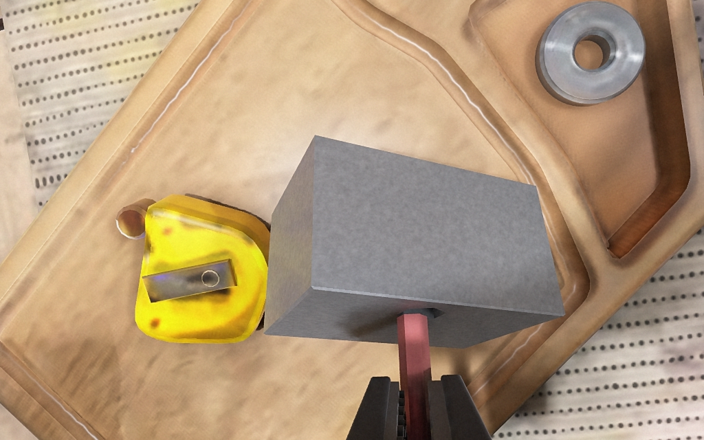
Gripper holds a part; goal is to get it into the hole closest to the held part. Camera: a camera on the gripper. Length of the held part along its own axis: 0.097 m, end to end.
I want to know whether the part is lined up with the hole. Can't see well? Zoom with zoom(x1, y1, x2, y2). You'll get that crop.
zoom(310, 220, 520, 430)
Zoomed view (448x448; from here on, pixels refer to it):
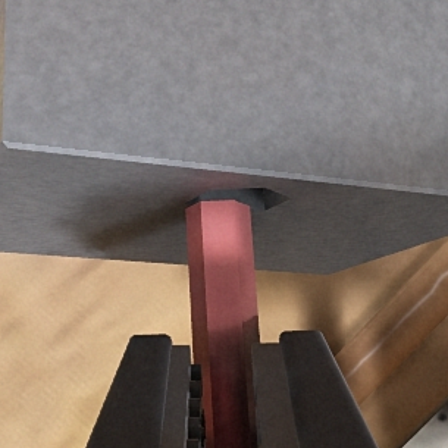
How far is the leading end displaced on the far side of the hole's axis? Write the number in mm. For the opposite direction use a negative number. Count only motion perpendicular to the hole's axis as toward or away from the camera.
-2.3
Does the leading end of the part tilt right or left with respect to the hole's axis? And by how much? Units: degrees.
right, 1°
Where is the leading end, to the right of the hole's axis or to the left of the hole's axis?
left
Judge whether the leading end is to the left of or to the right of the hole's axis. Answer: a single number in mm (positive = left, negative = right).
2.5
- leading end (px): (217, 207)
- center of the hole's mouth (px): (238, 200)
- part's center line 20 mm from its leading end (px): (228, 387)
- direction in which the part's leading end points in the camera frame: [-0.01, -0.90, 0.43]
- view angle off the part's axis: 77°
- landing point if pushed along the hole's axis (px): (216, 196)
